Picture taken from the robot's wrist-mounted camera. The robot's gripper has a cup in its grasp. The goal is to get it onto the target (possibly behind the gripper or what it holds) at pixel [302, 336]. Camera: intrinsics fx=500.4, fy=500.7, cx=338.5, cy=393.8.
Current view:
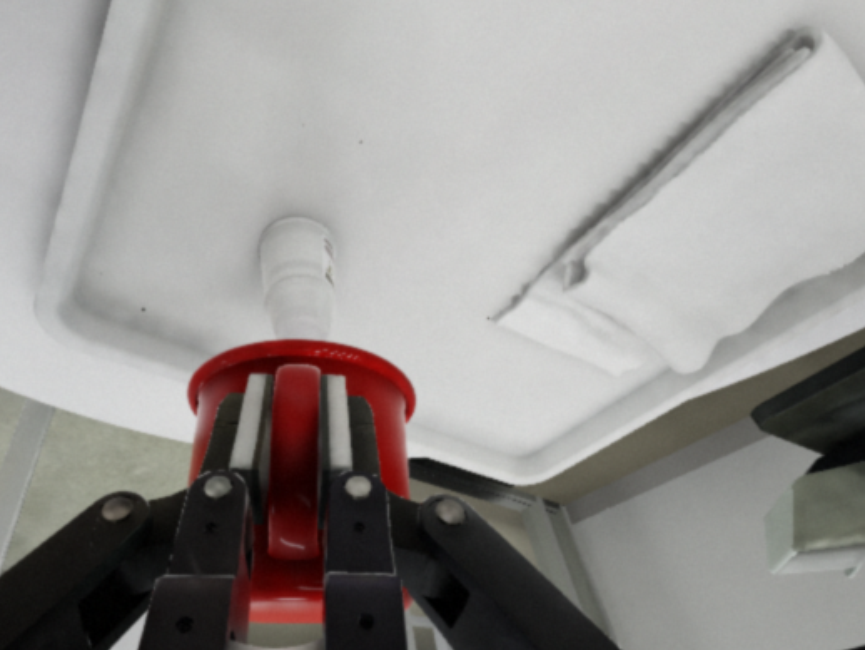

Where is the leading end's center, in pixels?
(303, 399)
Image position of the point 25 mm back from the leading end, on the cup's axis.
(300, 456)
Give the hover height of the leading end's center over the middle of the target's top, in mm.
50.0
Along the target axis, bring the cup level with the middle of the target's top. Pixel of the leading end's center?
(299, 317)
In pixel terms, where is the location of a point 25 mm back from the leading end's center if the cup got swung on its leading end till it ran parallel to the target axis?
(305, 451)
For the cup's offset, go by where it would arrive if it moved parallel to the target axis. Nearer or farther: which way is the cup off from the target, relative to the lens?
Nearer
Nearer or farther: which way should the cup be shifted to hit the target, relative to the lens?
Farther
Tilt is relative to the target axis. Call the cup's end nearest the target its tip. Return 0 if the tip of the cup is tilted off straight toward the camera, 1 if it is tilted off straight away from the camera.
0
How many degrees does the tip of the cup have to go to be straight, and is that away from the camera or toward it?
10°, away from the camera
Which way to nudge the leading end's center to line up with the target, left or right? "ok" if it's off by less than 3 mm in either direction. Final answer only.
ok
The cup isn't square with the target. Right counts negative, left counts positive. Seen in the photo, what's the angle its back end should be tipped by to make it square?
-4°
